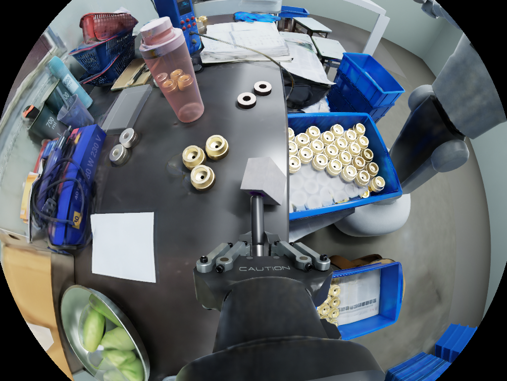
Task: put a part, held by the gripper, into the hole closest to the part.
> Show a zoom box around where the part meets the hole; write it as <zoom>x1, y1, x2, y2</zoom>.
<zoom>210, 170, 310, 270</zoom>
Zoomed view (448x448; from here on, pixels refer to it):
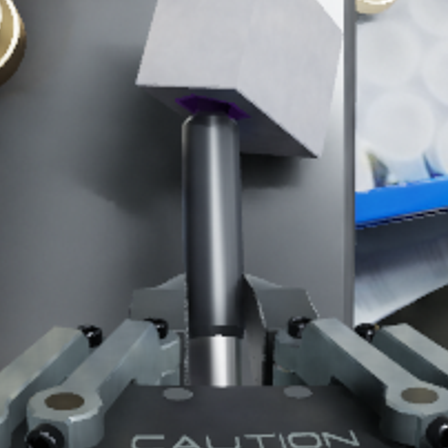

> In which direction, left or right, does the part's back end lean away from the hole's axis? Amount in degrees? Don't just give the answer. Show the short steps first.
Leading end at (210, 119)
50 mm back along its center line: (213, 283)
If it were straight, that would be at (172, 282)
The difference has a component of 40.2 px right
At about 3.53 px/mm, that's 40.2 / 3.53 = 11.4 mm
Its back end leans asin(11.4 / 50) = 13° that way, so its leading end points left
Answer: Right, 13°

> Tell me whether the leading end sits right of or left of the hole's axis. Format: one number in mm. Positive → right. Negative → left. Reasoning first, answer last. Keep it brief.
Leading end at (210, 119), hole at (212, 108)
Gap along the axis ≈ 2.7 mm
Pushed straight in, it lands at (212, 110)
Its miss has a component of 0.7 px right
Scale that way ≈ 3.33 px/mm
Offset = 0.7 / 3.33 = 0.2 mm
Answer: +0.2

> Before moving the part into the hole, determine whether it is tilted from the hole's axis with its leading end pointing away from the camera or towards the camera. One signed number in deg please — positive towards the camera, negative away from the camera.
-9
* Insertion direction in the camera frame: [0.22, -0.93, 0.29]
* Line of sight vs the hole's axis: 74°
